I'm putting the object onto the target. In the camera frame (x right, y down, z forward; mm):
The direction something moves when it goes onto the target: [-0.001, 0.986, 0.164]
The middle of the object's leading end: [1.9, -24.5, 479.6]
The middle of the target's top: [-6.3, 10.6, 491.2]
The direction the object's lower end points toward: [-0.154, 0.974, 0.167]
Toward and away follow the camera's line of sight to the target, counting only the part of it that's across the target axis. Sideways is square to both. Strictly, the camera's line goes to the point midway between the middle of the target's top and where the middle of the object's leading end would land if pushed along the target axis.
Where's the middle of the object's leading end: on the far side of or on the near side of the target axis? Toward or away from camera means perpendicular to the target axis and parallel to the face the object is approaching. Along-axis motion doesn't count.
Near side

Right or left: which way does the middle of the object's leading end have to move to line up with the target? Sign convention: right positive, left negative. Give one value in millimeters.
-8.2

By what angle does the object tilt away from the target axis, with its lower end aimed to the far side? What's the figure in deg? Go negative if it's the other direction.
0

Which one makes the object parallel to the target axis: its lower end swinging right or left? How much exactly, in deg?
Right, 9°
